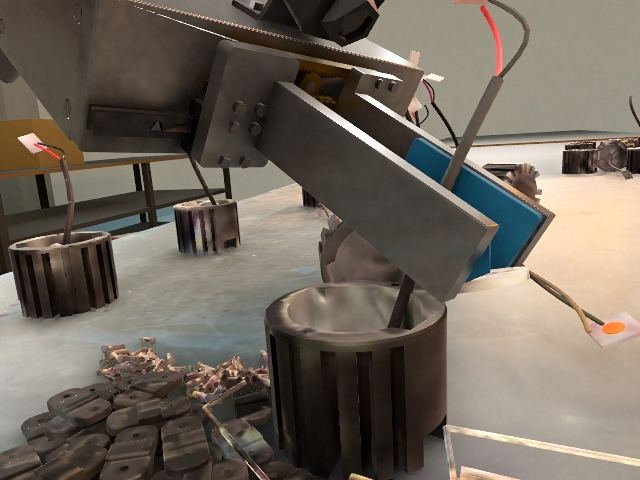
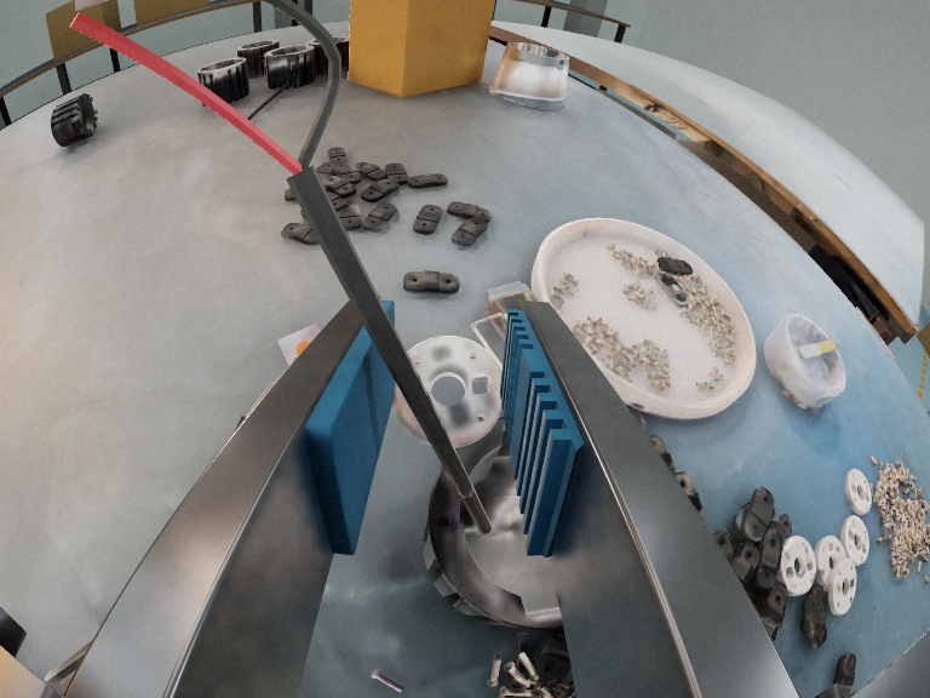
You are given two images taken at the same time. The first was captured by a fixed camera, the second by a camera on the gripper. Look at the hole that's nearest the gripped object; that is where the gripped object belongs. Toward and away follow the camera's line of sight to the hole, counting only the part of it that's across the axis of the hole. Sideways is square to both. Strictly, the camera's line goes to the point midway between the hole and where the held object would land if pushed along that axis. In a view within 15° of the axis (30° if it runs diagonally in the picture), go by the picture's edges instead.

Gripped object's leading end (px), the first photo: (480, 285)
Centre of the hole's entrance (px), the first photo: (354, 305)
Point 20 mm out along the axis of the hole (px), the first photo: (350, 236)
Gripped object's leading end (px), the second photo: (448, 392)
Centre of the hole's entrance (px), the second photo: (547, 514)
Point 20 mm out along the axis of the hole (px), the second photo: (582, 486)
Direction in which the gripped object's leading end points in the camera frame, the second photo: [-0.04, 0.37, 0.93]
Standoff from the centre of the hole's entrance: 5 mm
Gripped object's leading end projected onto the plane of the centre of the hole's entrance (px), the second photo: (446, 402)
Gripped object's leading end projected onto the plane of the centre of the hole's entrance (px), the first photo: (480, 301)

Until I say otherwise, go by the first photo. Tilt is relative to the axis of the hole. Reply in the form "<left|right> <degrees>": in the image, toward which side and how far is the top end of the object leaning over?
left 9.6

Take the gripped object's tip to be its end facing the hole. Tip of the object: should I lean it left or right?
Left.

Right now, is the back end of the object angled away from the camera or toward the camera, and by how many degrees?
Away from the camera, 12.4 degrees

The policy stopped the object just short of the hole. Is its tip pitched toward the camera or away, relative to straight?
Its tip is pitched toward the camera.

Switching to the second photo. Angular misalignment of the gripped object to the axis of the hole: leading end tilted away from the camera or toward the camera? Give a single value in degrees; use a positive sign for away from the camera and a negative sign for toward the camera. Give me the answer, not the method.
+15.4

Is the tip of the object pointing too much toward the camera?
No
